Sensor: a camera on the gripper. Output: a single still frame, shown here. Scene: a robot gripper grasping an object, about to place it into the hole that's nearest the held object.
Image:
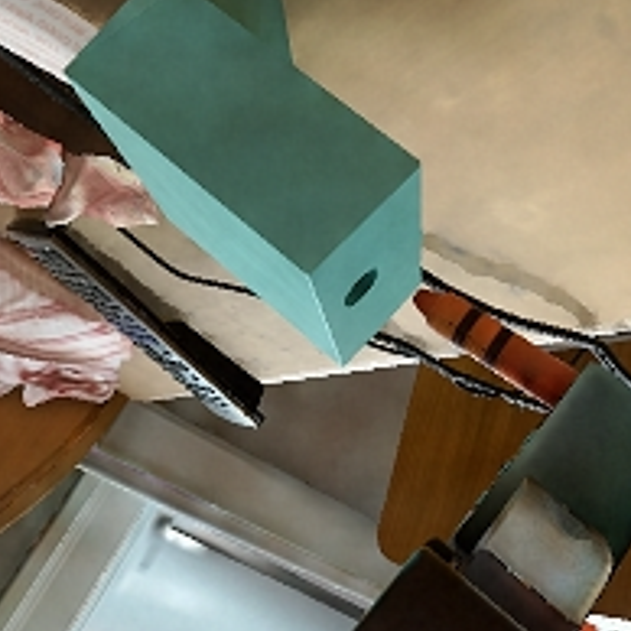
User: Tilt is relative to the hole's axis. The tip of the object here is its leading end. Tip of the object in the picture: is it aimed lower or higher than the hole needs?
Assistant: lower

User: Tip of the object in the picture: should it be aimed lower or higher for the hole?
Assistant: higher

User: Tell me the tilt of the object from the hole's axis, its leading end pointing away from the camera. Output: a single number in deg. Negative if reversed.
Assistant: -1
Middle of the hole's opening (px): (361, 287)
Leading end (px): (415, 294)
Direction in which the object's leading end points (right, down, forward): [-0.83, -0.53, 0.16]
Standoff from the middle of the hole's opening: 8.9 mm
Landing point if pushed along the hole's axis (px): (379, 265)
